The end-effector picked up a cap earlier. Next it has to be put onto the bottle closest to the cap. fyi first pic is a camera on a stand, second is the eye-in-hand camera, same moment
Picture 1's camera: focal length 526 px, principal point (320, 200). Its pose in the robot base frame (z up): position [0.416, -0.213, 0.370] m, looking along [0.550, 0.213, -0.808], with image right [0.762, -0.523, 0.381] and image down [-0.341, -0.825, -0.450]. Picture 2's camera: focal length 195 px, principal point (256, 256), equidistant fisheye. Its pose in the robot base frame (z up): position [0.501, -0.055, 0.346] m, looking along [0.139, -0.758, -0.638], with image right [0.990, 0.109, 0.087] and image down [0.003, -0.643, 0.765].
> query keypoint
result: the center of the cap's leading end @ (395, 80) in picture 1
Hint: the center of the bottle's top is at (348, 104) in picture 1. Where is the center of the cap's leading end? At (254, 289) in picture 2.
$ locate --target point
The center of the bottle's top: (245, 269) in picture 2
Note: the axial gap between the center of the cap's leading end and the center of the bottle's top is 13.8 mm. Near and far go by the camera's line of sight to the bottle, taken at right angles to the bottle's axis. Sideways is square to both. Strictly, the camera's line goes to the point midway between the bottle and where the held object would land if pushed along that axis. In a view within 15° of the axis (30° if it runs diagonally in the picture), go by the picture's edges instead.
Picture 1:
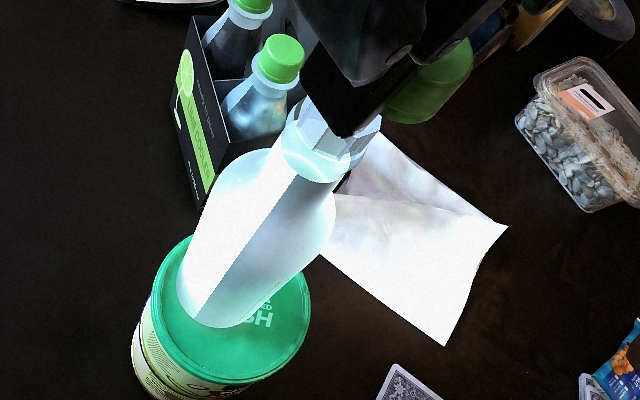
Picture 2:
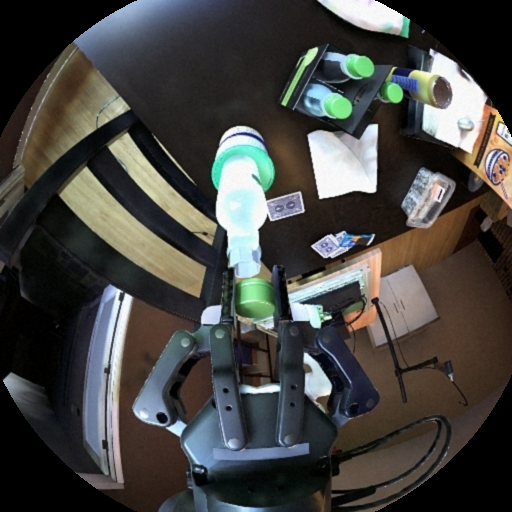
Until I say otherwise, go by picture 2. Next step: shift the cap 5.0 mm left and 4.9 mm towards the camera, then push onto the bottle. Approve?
No. Tilt the cap's rear end 3.3 degrees right, pivoting on its leading end. Then make that move, and slide it straight on.
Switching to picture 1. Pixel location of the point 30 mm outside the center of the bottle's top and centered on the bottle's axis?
(403, 26)
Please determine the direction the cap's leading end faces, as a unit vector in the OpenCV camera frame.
[-0.33, 0.43, 0.84]
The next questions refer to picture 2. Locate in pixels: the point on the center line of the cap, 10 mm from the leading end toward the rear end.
(254, 302)
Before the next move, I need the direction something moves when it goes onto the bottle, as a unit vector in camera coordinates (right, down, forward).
[-0.09, -0.77, 0.64]
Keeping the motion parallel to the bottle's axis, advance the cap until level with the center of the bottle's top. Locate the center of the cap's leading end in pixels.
(252, 272)
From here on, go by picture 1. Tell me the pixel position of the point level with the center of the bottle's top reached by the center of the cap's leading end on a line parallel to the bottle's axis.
(370, 111)
